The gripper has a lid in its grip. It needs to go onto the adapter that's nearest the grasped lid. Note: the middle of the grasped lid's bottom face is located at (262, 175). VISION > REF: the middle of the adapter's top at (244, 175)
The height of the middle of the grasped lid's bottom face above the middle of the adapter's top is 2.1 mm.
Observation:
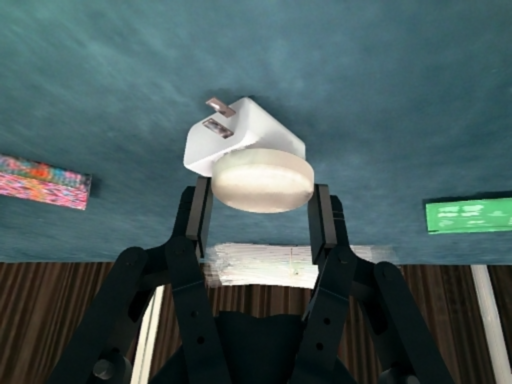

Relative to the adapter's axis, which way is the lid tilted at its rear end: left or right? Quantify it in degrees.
0°
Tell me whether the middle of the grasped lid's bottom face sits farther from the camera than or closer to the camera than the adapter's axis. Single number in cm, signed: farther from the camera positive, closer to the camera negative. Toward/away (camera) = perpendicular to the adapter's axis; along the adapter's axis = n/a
-0.61
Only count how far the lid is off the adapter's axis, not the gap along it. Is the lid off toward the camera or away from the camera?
toward the camera
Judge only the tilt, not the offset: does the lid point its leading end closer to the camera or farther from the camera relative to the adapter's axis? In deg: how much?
Farther, 2°
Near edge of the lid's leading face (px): (266, 147)
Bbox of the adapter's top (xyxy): [184, 143, 302, 197]
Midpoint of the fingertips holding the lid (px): (261, 195)
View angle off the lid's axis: 62°
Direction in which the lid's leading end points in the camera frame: [0.05, -0.90, 0.42]
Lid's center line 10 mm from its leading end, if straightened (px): (261, 192)
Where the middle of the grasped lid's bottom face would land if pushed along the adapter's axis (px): (262, 172)
